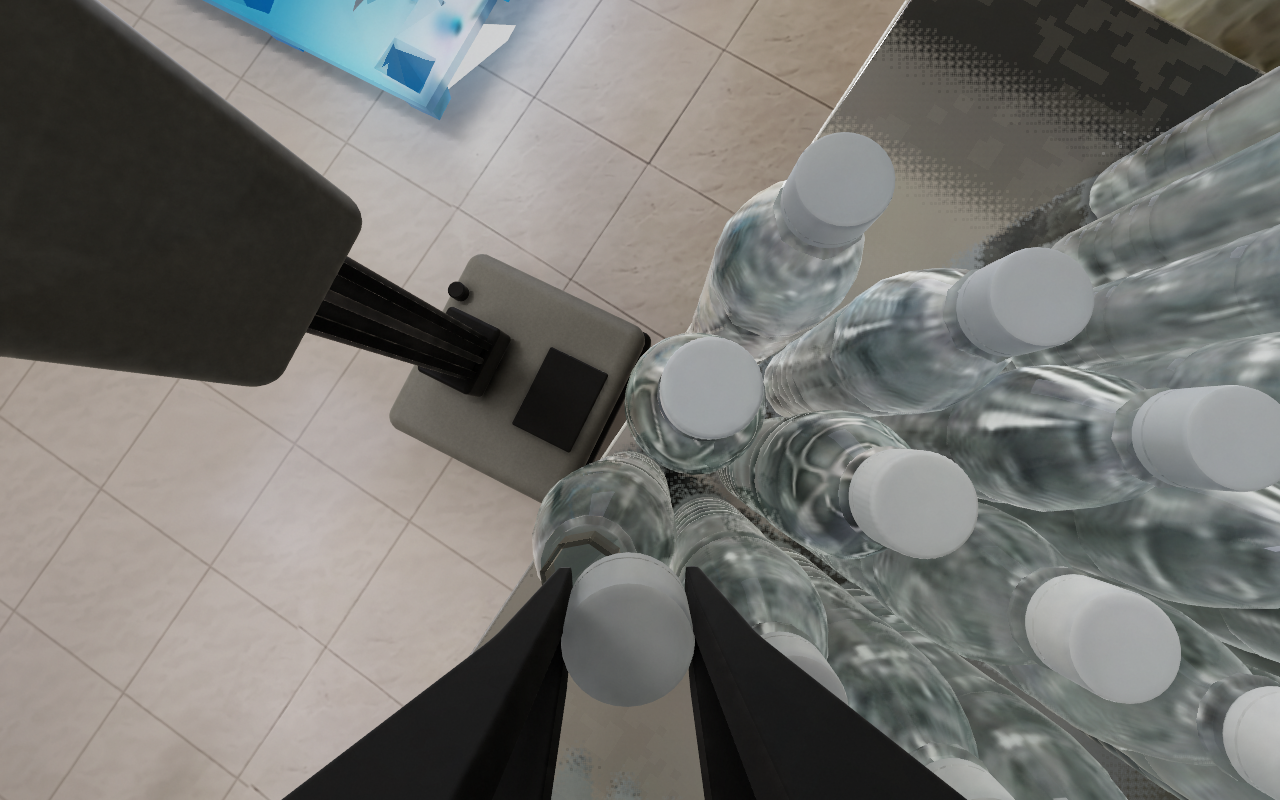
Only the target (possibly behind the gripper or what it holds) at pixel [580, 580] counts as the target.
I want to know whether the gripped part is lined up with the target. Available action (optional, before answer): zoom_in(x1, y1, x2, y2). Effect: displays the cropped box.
zoom_in(490, 480, 800, 790)
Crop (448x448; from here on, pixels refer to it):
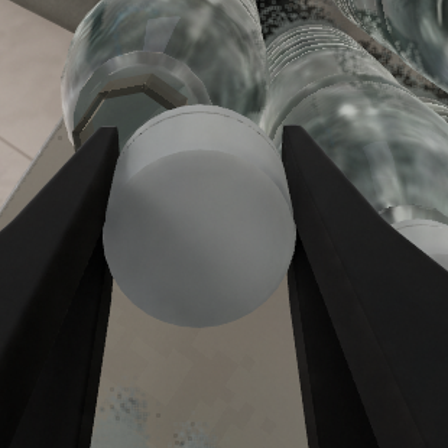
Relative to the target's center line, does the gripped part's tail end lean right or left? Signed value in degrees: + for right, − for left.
+7
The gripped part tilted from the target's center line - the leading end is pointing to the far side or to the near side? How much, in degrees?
Near side, 9°
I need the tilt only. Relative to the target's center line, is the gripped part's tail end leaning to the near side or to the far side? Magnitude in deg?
Far side, 9°
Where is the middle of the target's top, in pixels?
(131, 145)
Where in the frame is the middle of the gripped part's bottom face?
(199, 186)
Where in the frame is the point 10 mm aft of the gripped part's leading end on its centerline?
(199, 223)
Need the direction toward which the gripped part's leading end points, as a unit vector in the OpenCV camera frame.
[-0.03, -0.10, 0.99]
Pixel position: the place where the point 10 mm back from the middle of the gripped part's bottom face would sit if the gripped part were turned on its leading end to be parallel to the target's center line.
(195, 211)
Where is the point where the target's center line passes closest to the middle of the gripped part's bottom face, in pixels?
(116, 175)
